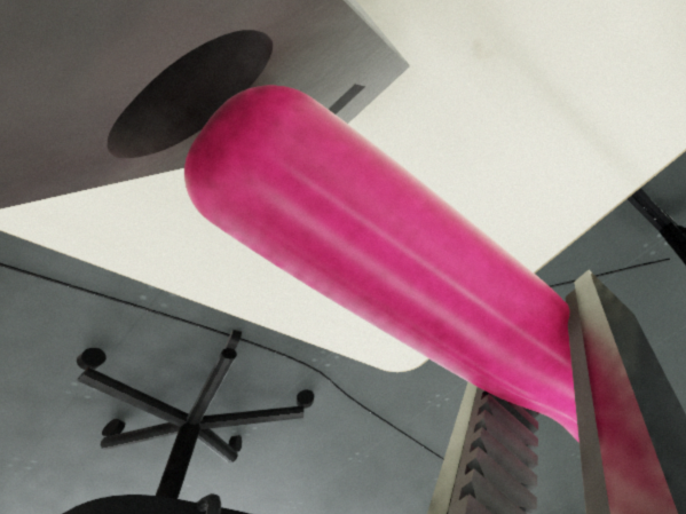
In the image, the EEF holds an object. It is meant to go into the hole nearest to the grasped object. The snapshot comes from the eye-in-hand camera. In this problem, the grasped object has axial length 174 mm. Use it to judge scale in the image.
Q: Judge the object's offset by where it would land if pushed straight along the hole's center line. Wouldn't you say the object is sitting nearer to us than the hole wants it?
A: No
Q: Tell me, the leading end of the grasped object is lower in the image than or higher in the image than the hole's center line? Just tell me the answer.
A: Lower
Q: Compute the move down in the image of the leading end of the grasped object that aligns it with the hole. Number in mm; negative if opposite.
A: -1.1
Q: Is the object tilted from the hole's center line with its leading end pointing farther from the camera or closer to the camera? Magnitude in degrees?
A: Closer, 4°
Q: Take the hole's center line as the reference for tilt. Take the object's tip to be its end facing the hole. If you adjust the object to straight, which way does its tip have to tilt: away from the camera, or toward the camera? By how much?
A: Away from the camera, 4 degrees
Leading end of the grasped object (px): (209, 121)
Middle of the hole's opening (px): (198, 96)
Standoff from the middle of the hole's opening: 1.9 mm
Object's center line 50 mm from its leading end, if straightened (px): (462, 370)
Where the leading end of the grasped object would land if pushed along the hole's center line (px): (197, 109)
